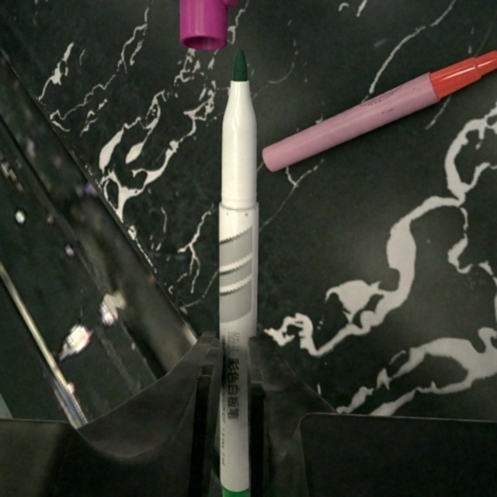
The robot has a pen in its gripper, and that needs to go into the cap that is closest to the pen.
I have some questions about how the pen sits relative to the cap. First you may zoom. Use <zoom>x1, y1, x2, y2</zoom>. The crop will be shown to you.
<zoom>120, 0, 340, 220</zoom>
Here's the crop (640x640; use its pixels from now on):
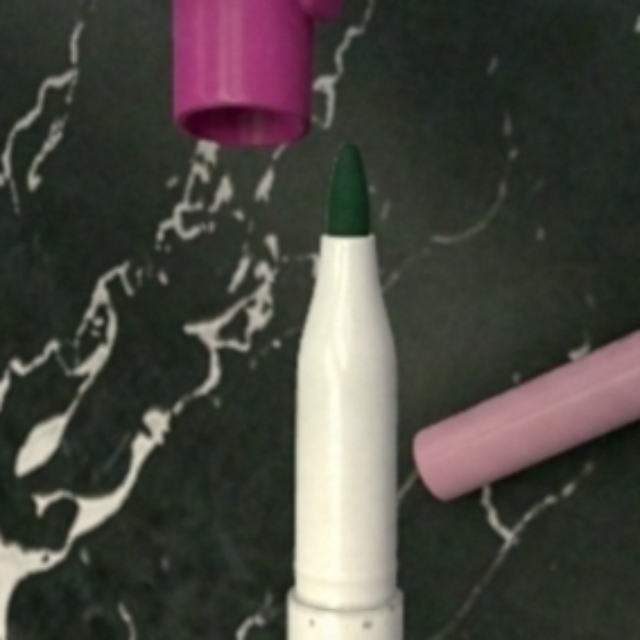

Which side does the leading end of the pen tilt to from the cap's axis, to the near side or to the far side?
Near side

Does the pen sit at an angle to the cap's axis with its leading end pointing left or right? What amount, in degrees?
Left, 1 degree

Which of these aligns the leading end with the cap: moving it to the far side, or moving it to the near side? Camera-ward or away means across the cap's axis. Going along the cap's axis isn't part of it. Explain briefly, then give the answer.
Leading end at (349, 142), cap at (243, 126)
Gap along the axis ≈ 2.1 mm
Pushed straight in, it lands at (349, 113)
Its miss has a component of 17.2 px to the near side
Scale that way ≈ 4.21 px/mm
Offset = 17.2 / 4.21 = 4.1 mm
Final answer: Far side

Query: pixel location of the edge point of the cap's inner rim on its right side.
(302, 128)

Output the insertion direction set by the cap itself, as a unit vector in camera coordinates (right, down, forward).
[0.02, -1.00, -0.07]
